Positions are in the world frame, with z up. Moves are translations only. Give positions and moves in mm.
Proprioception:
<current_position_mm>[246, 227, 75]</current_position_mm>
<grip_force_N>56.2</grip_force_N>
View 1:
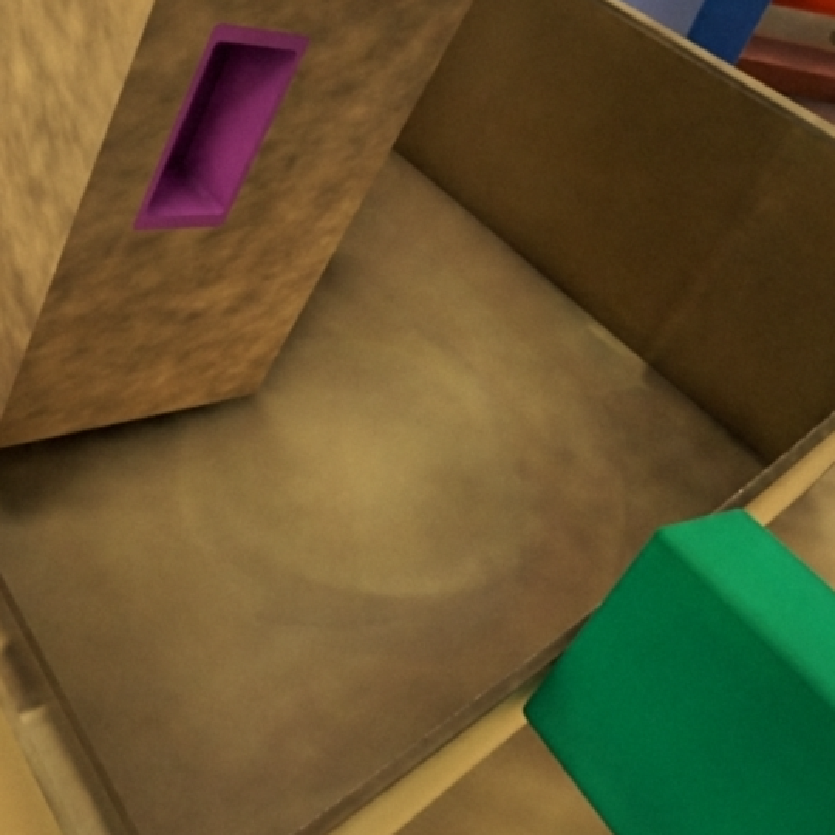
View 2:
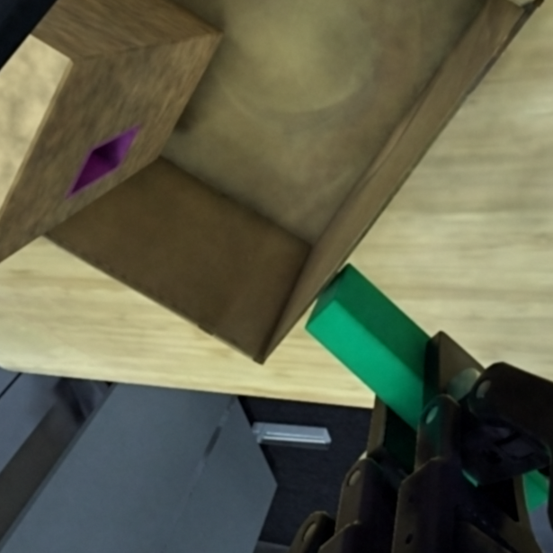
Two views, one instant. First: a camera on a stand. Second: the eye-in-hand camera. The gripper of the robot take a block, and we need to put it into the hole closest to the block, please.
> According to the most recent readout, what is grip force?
56.2 N
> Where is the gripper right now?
[246, 227, 75]
